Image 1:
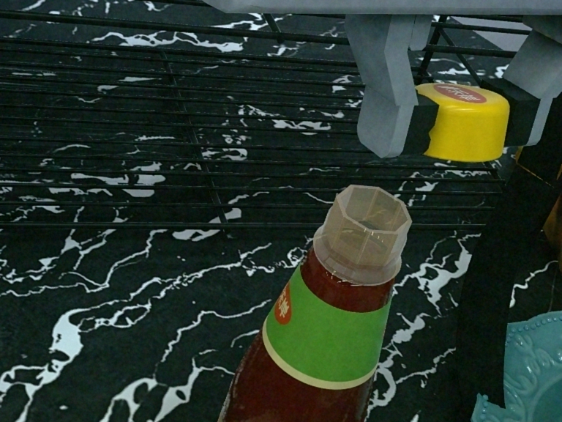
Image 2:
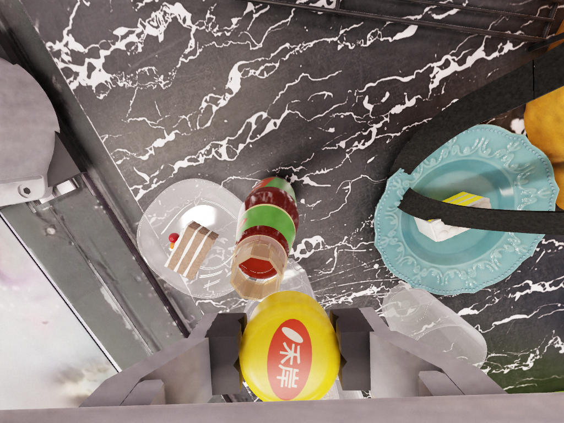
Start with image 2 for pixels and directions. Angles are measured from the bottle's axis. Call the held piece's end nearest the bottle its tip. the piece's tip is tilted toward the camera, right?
no
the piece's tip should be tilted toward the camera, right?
yes
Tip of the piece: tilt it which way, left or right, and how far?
3° to the left
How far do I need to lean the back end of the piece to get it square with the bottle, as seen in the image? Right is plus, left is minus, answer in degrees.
3°
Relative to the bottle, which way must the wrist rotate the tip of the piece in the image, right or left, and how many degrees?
Left, 3 degrees
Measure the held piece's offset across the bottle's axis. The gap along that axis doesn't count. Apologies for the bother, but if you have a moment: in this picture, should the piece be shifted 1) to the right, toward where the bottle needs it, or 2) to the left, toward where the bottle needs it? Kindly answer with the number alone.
2
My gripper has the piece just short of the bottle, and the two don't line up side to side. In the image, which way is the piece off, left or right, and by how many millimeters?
Right, 15.8 mm
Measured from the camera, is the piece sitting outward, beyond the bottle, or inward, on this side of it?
Outward
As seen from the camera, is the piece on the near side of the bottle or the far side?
far
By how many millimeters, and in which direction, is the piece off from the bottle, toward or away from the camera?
3.8 mm away from the camera
